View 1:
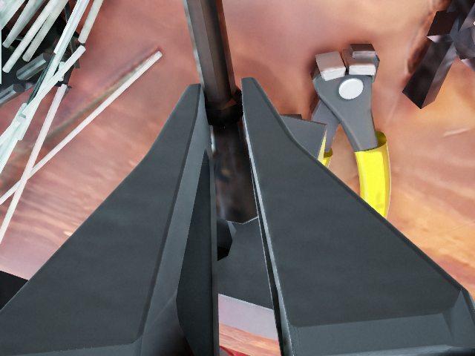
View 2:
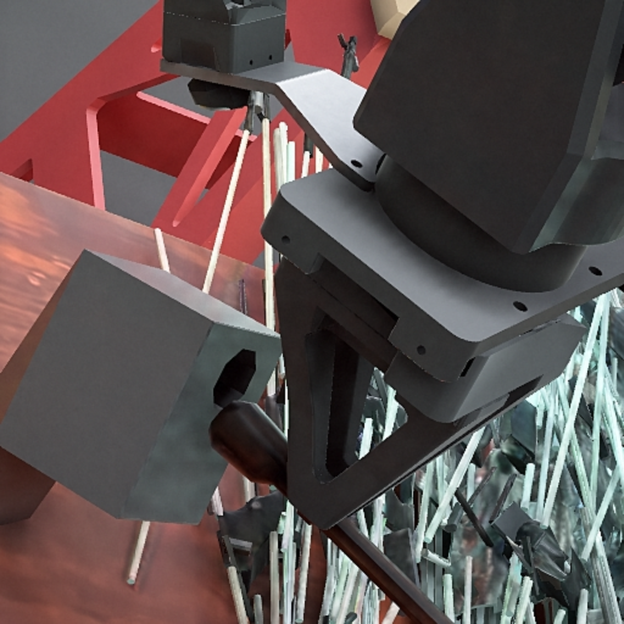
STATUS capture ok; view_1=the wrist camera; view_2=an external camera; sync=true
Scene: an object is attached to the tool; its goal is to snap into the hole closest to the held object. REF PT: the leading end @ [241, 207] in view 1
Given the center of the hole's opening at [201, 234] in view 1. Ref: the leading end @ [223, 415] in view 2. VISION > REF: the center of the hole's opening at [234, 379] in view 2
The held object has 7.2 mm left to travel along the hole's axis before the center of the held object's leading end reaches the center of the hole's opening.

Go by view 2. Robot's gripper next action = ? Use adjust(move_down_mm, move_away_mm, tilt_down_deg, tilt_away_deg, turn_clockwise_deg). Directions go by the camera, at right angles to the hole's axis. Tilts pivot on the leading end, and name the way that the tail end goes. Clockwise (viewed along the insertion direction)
adjust(-10.4, 8.9, -14, -11, 0)
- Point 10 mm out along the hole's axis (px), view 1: [195, 222]
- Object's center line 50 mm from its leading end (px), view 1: [213, 59]
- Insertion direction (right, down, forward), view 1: [0.08, 0.44, 0.89]
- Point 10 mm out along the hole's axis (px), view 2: [261, 395]
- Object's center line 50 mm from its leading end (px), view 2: [346, 537]
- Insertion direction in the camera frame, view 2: [-0.79, -0.43, 0.44]
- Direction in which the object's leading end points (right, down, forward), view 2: [-0.70, -0.67, 0.27]
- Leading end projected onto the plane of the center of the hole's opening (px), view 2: [204, 404]
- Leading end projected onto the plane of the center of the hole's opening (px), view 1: [243, 216]
